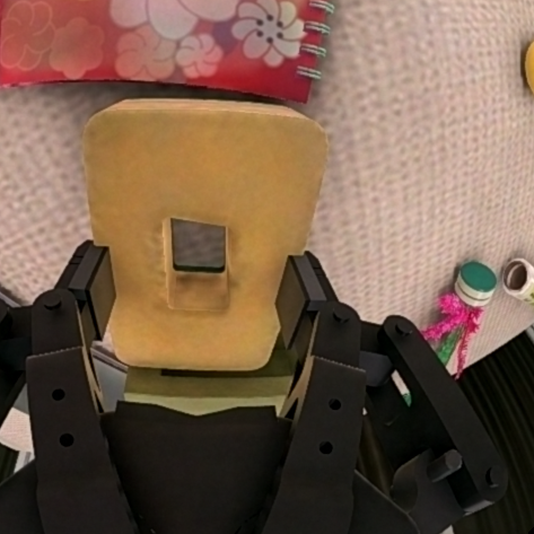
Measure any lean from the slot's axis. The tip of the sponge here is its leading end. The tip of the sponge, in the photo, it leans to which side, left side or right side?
right

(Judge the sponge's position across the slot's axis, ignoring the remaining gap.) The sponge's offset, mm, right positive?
-21 mm

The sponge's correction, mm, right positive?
21 mm
